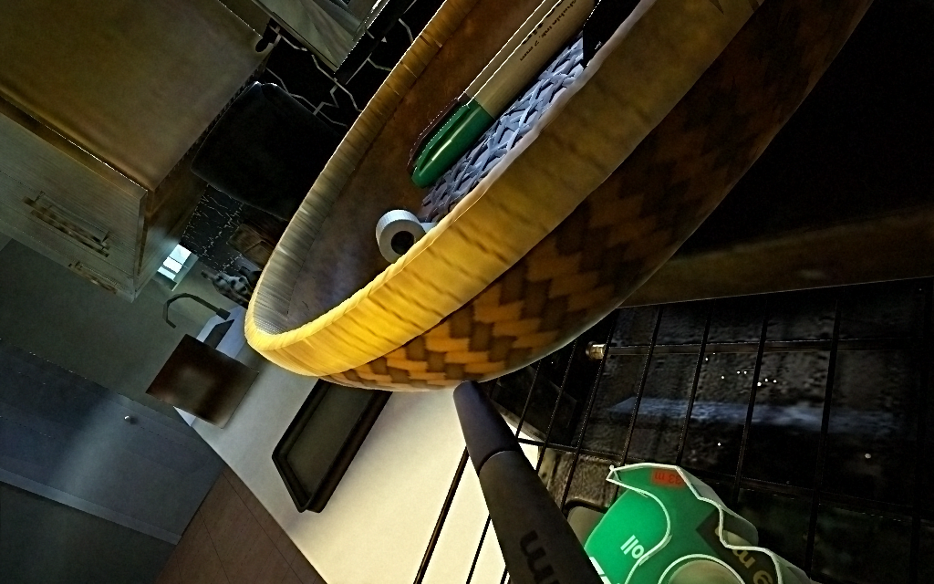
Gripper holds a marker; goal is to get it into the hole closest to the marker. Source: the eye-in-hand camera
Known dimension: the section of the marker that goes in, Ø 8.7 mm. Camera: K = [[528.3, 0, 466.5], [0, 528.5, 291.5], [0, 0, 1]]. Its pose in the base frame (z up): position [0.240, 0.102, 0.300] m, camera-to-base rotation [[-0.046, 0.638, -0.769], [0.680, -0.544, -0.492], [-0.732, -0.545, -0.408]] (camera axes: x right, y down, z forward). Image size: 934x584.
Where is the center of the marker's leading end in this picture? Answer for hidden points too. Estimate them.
(467, 393)
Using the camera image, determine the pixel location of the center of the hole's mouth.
(403, 243)
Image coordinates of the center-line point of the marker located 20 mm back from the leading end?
(495, 451)
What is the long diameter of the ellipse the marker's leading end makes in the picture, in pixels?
32
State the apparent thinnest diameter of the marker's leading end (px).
26
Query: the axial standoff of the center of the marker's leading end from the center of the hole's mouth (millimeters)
106
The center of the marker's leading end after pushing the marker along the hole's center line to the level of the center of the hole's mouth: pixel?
(406, 252)
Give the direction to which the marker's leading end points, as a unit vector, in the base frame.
[-0.92, -0.40, 0.04]
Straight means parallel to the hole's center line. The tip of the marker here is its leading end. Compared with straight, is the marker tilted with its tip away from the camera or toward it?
It's tilted with its tip toward the camera.
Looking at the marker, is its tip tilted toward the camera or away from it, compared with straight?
toward
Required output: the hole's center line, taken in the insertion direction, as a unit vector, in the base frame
[-0.92, -0.40, 0.00]
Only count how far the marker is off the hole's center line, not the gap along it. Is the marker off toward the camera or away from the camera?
away from the camera
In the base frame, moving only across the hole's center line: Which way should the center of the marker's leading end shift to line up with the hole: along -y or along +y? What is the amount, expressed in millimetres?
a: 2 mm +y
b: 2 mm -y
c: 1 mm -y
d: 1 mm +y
a
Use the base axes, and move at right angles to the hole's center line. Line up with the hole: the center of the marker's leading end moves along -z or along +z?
+z
